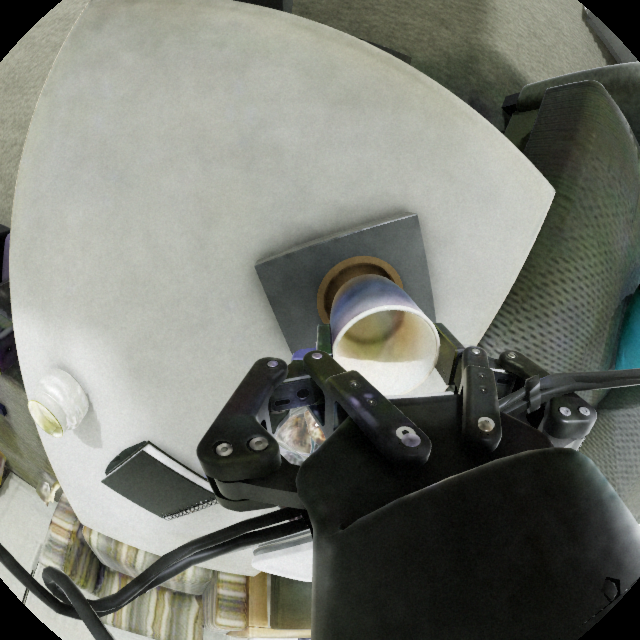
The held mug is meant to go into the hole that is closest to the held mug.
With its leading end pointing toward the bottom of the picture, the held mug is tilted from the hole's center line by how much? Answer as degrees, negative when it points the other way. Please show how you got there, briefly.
Leading end at (368, 308)
50 mm back along its center line: (381, 343)
If it were straight, that would be at (388, 341)
The difference has a component of 1.7 px toward the bottom of the picture
At about 1.5 px/mm, that's 1.7 / 1.5 = 1.1 mm
Its back end leans asin(1.1 / 50) = 1° that way, so its leading end points toward the top of the picture
Final answer: -1
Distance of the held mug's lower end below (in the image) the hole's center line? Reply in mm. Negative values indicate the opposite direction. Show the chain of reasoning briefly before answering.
Leading end at (368, 308), hole at (361, 300)
Gap along the axis ≈ 19.2 mm
Pushed straight in, it lands at (362, 299)
Its miss has a component of 1.0 px toward the top of the picture
Scale that way ≈ 1.17 px/mm
Offset = 1.0 / 1.17 = 0.9 mm
Final answer: -0.9
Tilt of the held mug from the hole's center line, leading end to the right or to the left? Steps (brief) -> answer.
Leading end at (368, 308)
50 mm back along its center line: (381, 343)
If it were straight, that would be at (388, 341)
The difference has a component of 6.8 px to the left
At about 1.61 px/mm, that's 6.8 / 1.61 = 4.2 mm
Its back end leans asin(4.2 / 50) = 5° that way, so its leading end points to the right
Final answer: right
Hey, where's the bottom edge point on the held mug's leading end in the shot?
(365, 339)
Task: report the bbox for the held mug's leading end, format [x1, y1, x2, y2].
[332, 273, 402, 339]
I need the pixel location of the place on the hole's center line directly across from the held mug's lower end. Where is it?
(367, 309)
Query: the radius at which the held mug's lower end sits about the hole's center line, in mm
0.9
